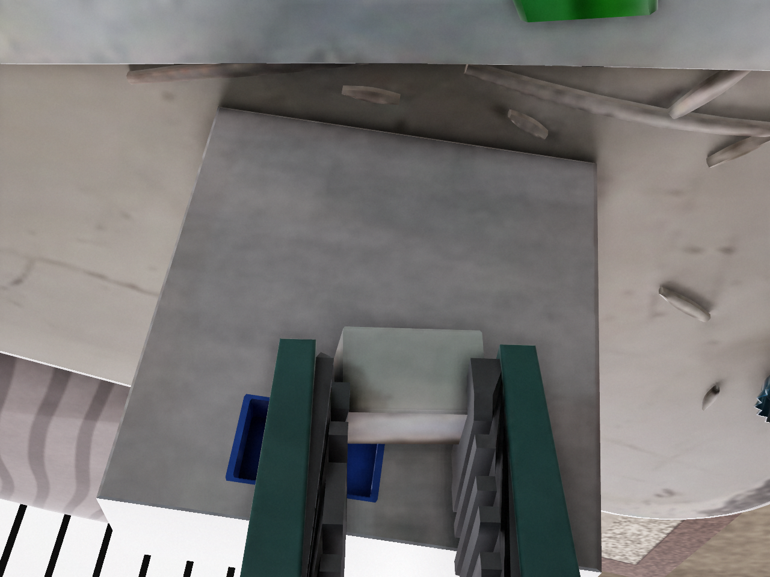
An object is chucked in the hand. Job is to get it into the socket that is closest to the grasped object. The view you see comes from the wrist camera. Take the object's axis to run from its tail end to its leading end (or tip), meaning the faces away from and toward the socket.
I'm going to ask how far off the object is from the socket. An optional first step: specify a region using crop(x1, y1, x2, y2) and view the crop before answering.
crop(110, 137, 550, 577)
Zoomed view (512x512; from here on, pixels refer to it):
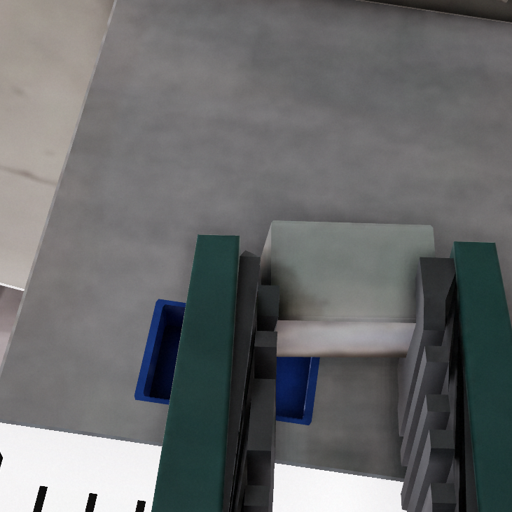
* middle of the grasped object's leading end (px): (341, 309)
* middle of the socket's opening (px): (231, 360)
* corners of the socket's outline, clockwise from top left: (163, 304), (316, 326), (303, 419), (142, 395)
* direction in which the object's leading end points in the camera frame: [-0.07, 0.50, 0.86]
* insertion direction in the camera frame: [-0.09, 0.54, 0.83]

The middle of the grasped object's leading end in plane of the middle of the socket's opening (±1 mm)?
no
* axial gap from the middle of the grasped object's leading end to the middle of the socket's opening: 21.1 mm
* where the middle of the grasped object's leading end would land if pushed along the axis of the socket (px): (324, 384)
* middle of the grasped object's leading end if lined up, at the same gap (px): (234, 283)

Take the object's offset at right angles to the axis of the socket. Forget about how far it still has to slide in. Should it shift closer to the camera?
No

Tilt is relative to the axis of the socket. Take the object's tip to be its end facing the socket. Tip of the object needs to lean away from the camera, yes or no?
No

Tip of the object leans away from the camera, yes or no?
Yes

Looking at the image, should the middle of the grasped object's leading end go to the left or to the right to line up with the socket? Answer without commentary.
left

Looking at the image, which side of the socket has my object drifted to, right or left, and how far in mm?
Right, 11.9 mm

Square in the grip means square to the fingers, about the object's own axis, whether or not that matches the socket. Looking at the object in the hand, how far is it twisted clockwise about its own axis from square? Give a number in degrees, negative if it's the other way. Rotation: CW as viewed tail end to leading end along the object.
-2

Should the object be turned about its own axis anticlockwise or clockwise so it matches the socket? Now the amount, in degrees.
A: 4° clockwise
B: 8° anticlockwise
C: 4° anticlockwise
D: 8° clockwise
D

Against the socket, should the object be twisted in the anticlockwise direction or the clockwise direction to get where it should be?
clockwise
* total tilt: 3°
